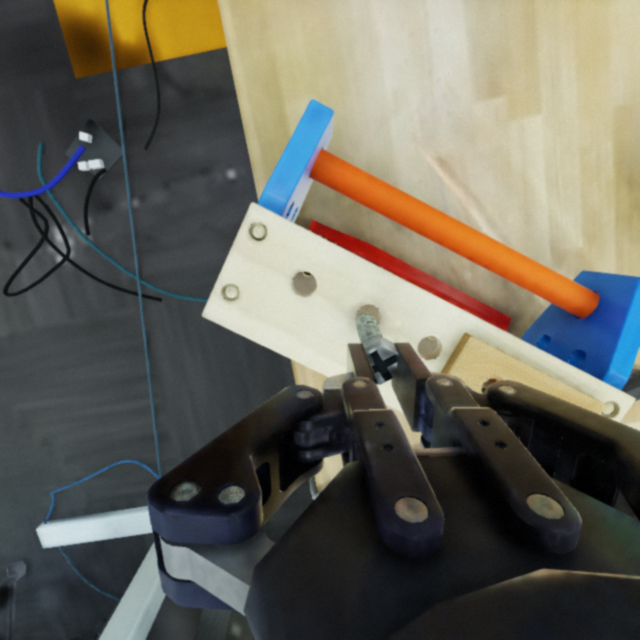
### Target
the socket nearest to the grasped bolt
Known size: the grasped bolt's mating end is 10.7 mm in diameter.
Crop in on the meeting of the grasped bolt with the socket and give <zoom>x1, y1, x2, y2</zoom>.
<zoom>320, 260, 420, 360</zoom>
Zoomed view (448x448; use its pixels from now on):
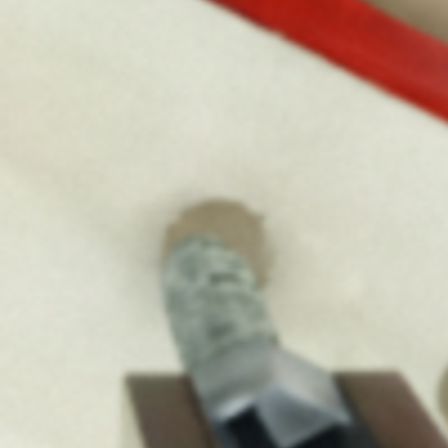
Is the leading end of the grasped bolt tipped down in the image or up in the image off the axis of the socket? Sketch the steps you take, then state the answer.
Leading end at (197, 257)
30 mm back along its center line: (236, 371)
If it were straight, that would be at (225, 315)
The difference has a component of 57.6 px down in the image
At about 9.14 px/mm, that's 57.6 / 9.14 = 6.3 mm
Its back end leans asin(6.3 / 30) = 12° that way, so its leading end points up in the image
So: Up
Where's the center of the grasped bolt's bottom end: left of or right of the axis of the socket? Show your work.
Leading end at (197, 257), socket at (217, 254)
Gap along the axis ≈ 5.9 mm
Pushed straight in, it lands at (192, 248)
Its miss has a component of 25.6 px left
Scale that way ≈ 7.95 px/mm
Offset = 25.6 / 7.95 = 3.2 mm
So: Left
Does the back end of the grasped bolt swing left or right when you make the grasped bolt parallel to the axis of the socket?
Left
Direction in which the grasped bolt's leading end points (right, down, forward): [-0.04, -0.41, 0.91]
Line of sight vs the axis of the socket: 13°
